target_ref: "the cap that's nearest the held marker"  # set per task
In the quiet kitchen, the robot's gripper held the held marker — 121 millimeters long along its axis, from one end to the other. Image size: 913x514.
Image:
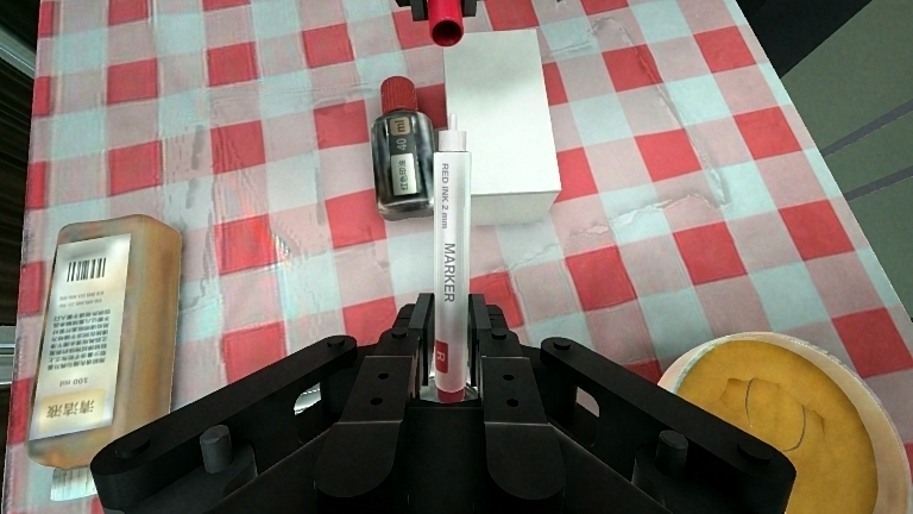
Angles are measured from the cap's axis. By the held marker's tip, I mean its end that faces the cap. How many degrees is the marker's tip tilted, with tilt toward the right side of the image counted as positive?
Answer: 6.2°

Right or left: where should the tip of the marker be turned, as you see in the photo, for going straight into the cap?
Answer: left

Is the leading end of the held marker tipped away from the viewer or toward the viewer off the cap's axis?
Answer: toward

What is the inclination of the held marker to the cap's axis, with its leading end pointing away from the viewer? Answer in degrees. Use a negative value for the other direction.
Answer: -28.0

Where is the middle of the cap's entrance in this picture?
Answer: (446, 33)

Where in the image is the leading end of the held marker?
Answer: (452, 112)

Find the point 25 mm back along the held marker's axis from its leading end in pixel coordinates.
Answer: (452, 180)

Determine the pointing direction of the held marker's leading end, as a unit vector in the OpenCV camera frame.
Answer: [0.01, -0.97, -0.23]

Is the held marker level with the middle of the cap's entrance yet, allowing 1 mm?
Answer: no

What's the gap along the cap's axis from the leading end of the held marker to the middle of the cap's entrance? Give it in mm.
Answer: 36.8 mm

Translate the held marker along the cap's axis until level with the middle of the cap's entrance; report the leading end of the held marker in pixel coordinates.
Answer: (445, 33)

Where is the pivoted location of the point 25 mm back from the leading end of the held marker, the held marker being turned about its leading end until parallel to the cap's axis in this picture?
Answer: (458, 172)
